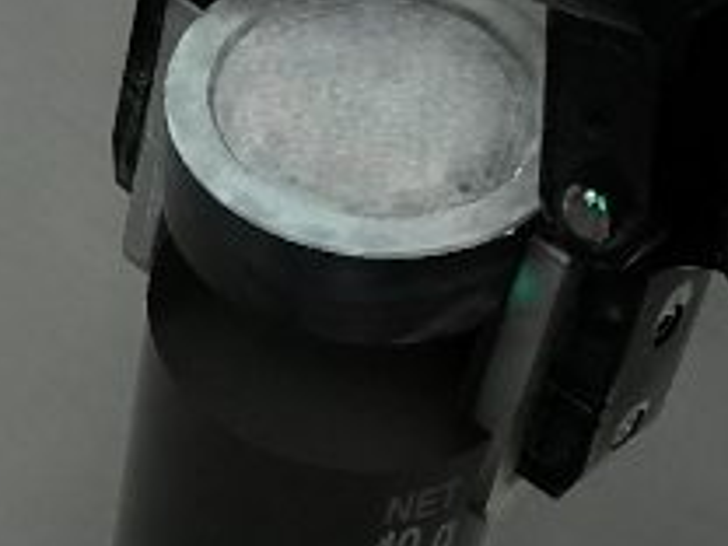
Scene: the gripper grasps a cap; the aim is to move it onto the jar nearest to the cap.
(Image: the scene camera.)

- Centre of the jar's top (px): x=349, y=312
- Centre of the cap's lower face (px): x=367, y=190
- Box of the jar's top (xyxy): [148, 170, 544, 469]
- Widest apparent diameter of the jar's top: 403 px
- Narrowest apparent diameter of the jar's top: 295 px
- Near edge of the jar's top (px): x=314, y=467
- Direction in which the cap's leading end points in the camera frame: [-0.12, 0.70, 0.71]
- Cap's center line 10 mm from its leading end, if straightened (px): x=383, y=118
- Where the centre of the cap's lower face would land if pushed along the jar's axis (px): x=350, y=267
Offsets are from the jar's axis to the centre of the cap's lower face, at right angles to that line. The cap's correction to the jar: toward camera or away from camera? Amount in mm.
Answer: Toward camera, 6 mm.
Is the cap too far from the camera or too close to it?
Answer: Too far from the camera, by 6 mm.
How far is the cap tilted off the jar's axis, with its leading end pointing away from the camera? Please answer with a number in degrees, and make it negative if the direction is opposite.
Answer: 0.9
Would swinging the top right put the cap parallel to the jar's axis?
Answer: Yes
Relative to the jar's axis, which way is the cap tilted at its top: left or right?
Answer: Left
